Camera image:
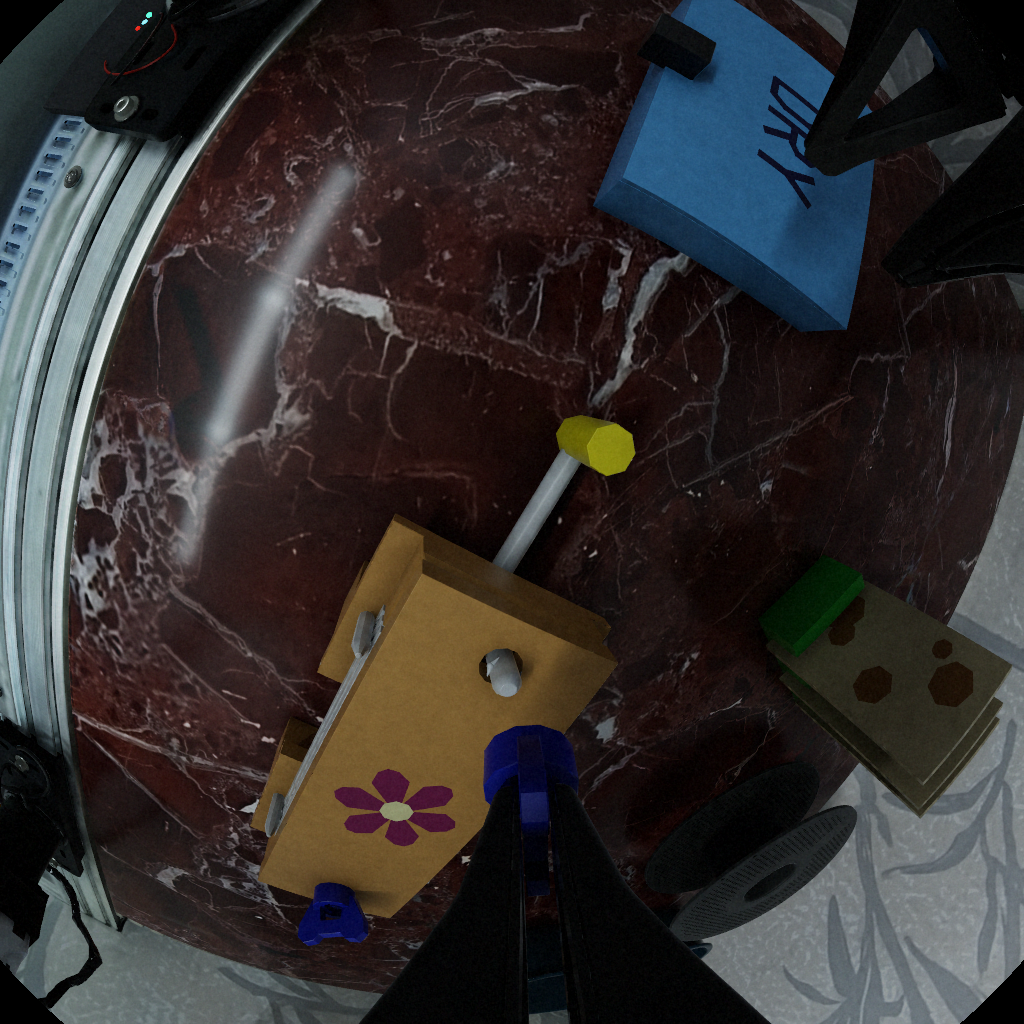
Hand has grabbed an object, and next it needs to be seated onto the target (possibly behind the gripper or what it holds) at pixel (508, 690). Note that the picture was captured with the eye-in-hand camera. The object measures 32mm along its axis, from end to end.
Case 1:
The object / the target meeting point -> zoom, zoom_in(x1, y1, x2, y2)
zoom_in(360, 530, 650, 820)
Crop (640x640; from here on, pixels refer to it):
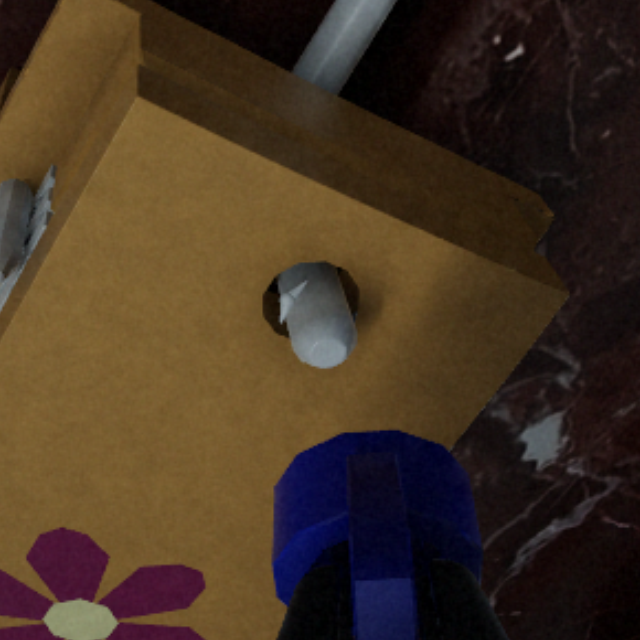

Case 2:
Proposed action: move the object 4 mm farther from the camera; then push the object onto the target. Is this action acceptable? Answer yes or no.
No. Tilt the object's tail end 8° right, pivoting on its leading end. Then make that move, and push it straight on.
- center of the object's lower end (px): (372, 495)
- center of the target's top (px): (328, 353)
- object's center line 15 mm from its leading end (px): (380, 598)
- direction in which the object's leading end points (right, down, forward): [-0.02, -0.28, 0.96]

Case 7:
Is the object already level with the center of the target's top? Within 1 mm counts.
no
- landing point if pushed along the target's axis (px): (324, 332)
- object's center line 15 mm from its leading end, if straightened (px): (402, 595)
